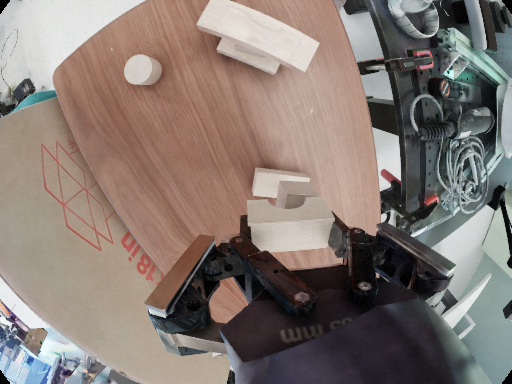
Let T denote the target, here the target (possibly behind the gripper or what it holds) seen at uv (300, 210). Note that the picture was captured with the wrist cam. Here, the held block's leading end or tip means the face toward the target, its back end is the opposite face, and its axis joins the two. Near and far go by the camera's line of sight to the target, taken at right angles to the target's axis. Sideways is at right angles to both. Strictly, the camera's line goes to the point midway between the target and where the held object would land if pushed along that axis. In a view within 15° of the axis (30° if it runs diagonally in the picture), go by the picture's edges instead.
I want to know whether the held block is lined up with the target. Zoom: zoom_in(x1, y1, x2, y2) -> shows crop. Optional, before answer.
zoom_in(220, 130, 350, 260)
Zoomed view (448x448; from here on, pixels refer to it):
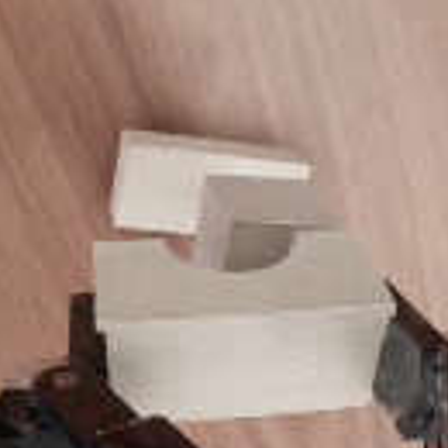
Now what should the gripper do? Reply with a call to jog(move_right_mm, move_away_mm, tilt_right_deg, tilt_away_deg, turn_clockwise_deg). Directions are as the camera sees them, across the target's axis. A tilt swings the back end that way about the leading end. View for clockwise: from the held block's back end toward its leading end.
jog(12.4, 7.3, 5, -3, 6)
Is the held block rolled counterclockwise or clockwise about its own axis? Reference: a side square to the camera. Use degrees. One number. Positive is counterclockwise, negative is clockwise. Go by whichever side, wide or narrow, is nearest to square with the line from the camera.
-17
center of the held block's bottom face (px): [224, 287]
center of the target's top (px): [277, 277]
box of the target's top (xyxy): [210, 220, 345, 329]
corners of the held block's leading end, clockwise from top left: [92, 240], [355, 229], [337, 326], [96, 340]
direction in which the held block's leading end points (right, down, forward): [-0.06, -0.51, 0.86]
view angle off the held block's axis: 38 degrees
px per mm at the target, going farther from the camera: 3.3
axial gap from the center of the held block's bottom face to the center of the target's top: 4 mm
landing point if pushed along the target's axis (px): [220, 279]
